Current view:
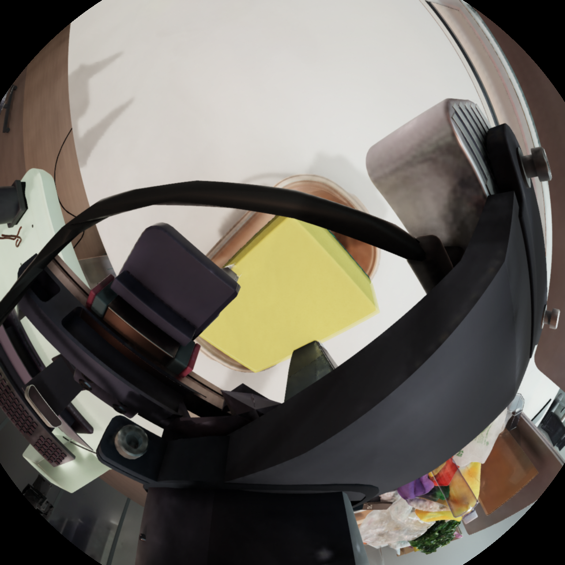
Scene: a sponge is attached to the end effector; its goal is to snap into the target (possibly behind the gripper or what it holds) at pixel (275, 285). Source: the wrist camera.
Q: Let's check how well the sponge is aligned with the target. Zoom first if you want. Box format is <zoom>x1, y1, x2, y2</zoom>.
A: <zoom>110, 80, 430, 400</zoom>
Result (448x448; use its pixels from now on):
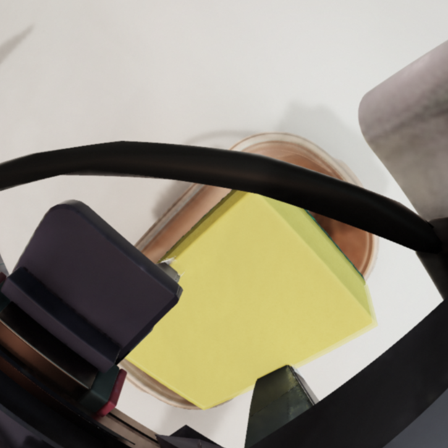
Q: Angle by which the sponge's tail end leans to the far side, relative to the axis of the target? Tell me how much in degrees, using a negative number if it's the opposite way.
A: 19
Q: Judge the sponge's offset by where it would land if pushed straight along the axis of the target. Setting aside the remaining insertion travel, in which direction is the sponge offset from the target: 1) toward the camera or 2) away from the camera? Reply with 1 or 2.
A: 1
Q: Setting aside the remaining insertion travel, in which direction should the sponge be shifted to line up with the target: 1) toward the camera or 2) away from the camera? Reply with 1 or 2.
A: 2
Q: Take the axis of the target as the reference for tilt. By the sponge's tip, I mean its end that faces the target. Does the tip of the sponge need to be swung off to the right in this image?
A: No.
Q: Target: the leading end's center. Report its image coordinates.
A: (232, 286)
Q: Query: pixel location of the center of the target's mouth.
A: (231, 288)
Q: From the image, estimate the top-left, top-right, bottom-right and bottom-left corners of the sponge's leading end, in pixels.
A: (121, 295), (261, 159), (365, 276), (214, 365)
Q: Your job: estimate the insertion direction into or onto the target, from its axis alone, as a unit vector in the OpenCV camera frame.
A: [-0.04, -0.30, 0.95]
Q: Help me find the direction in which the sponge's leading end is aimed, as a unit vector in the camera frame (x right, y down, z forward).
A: [0.14, -0.59, 0.79]
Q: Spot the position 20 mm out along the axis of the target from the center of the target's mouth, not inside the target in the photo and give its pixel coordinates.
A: (231, 300)
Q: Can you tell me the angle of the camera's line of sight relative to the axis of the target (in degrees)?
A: 18°
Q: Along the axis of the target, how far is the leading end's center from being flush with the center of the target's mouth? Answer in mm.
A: 29.2 mm
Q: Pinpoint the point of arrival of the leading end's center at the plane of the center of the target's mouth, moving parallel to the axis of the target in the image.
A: (231, 270)
